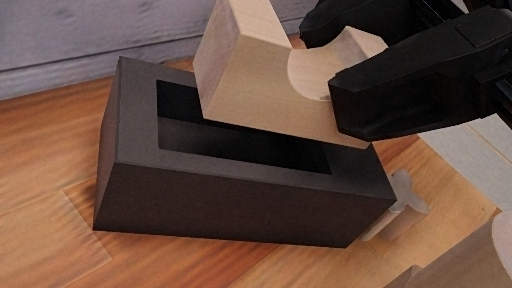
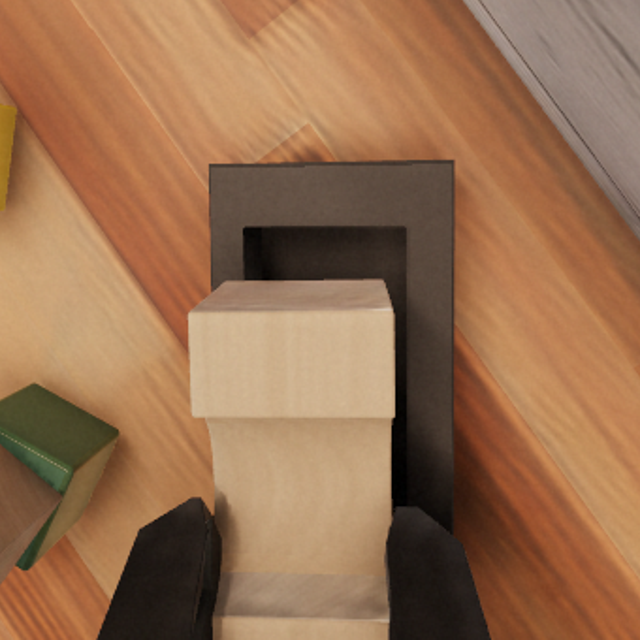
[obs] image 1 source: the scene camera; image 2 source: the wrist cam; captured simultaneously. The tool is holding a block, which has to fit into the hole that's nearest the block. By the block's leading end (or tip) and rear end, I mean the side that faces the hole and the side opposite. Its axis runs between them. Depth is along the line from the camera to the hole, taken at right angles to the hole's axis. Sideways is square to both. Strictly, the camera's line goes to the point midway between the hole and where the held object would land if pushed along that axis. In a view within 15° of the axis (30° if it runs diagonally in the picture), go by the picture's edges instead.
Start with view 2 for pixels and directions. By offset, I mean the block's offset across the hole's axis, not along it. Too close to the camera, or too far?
Too far.

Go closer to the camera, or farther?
Closer.

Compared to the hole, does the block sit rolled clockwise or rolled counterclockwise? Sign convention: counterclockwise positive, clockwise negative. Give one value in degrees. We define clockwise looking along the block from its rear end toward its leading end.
+1

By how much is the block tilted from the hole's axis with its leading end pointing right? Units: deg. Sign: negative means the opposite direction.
-5

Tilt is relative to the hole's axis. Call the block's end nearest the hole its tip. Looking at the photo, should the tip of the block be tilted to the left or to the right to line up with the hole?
To the right.
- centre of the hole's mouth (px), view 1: [245, 127]
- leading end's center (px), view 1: [280, 107]
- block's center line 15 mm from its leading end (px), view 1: [300, 72]
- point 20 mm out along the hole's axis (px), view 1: [269, 87]
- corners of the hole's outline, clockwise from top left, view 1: [156, 79], [310, 112], [332, 175], [158, 148]
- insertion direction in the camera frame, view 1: [-0.40, 0.65, 0.65]
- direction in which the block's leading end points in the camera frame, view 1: [-0.40, 0.71, 0.58]
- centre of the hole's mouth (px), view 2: [324, 385]
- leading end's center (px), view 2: [307, 442]
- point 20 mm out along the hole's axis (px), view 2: [310, 417]
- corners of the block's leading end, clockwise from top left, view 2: [224, 280], [384, 278], [389, 602], [234, 597]
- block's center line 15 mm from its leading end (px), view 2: [301, 477]
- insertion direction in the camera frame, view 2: [0.17, -0.07, 0.98]
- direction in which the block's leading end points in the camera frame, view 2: [0.09, -0.08, 0.99]
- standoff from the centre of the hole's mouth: 13.7 mm
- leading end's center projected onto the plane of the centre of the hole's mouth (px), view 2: [317, 418]
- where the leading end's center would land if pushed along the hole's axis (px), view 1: [263, 134]

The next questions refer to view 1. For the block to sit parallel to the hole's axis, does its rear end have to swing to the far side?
no

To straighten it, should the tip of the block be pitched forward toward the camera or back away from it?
The tip should be pitched back away from the camera.

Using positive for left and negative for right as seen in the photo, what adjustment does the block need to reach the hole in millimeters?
+6.7 mm

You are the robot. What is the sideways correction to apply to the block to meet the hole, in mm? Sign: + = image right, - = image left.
-6.7 mm
